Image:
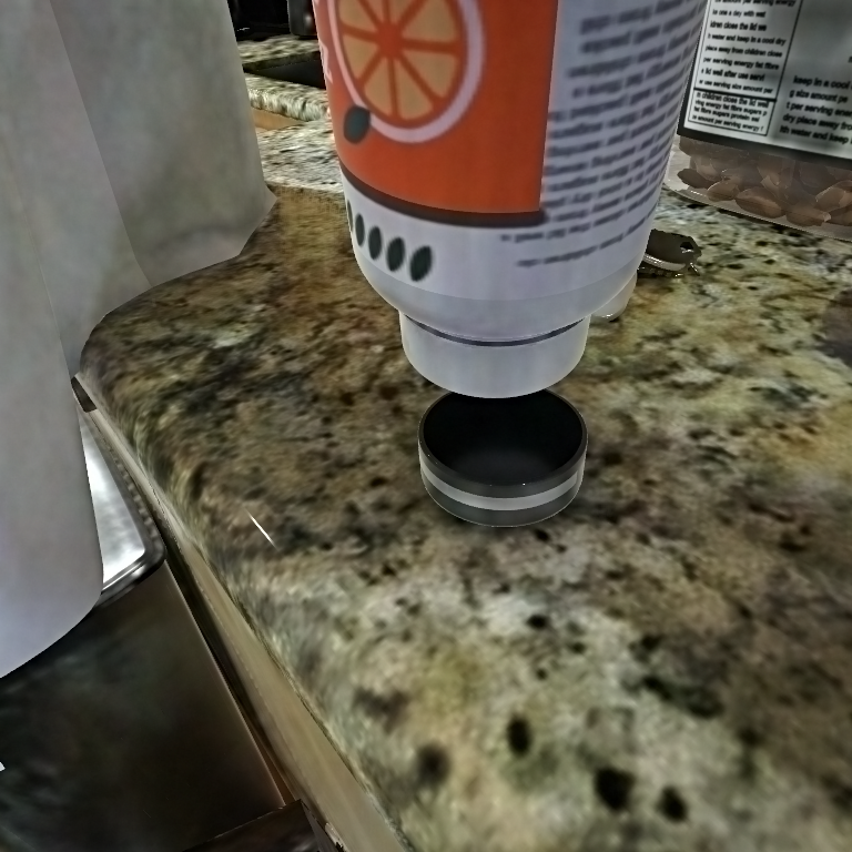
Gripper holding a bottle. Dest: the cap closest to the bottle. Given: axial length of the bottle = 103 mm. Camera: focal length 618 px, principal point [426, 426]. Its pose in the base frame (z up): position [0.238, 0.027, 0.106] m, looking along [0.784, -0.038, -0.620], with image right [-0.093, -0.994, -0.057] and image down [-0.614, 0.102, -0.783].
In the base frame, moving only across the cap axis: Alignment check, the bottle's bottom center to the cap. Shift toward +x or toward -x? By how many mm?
+x, 4.4 mm
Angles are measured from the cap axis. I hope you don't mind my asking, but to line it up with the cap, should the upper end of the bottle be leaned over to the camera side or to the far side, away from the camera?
Far side
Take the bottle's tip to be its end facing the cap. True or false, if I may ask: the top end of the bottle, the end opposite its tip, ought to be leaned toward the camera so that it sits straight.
False
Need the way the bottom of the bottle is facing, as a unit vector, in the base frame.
[0.18, -0.01, -0.98]
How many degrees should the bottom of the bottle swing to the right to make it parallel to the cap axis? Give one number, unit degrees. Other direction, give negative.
1.2
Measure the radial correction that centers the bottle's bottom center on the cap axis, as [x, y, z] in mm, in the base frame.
[4.4, -3.2, 0.0]
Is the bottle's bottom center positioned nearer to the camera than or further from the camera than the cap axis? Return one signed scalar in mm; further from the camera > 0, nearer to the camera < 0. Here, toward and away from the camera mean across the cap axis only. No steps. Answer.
-5.0
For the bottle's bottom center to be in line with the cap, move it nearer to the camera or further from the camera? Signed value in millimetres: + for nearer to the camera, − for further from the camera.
-5.0
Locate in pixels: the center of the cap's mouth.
[501, 427]
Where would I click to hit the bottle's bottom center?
[492, 332]
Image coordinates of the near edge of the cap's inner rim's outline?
[501, 482]
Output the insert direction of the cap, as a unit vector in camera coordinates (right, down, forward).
[0.06, 0.78, 0.62]
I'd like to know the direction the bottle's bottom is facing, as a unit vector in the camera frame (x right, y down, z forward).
[0.05, 0.65, 0.75]
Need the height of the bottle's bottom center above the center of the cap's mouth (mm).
28.5 mm
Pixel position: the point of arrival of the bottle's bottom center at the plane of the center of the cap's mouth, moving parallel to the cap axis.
[491, 440]
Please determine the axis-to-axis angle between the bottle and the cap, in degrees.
10.7°
